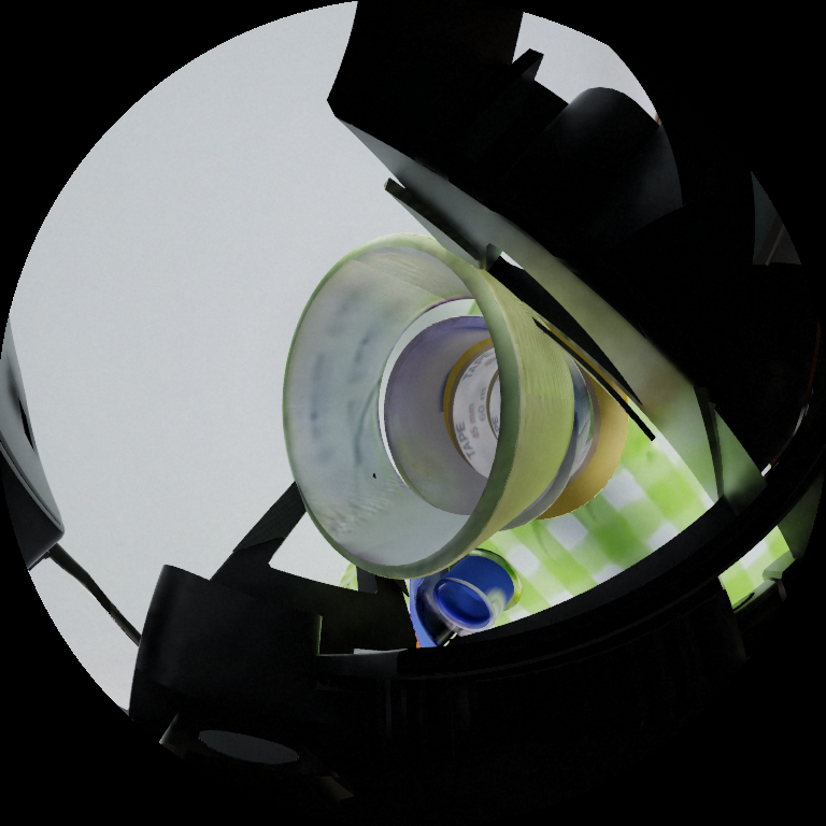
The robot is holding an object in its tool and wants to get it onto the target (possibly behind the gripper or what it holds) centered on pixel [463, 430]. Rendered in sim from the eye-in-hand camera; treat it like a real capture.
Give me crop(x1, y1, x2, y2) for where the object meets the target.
crop(230, 160, 720, 650)
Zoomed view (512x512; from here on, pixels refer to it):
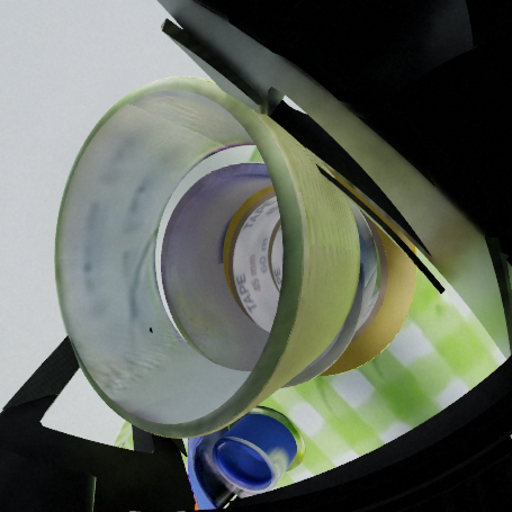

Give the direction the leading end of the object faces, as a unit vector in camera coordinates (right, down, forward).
[0.67, -0.01, 0.74]

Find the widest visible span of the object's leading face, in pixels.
247

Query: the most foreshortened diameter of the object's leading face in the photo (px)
210

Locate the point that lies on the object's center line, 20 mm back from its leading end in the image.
x=191, y=257

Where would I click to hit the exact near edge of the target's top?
x=359, y=246

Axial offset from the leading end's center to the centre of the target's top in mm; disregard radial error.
7.1 mm

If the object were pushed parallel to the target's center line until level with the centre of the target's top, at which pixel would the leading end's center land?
x=243, y=255

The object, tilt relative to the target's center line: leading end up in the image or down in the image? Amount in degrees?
9° down

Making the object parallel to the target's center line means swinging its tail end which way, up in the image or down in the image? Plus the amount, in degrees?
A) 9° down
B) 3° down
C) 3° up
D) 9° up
A

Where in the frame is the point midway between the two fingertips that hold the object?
x=176, y=223

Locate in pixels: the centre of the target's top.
x=243, y=282

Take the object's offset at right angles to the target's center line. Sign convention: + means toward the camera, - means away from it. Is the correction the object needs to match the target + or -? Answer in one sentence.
The correction is -.

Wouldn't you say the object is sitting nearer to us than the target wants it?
Yes

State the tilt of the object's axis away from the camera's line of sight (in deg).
34

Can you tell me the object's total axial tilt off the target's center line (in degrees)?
9

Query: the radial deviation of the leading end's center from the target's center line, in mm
9.9
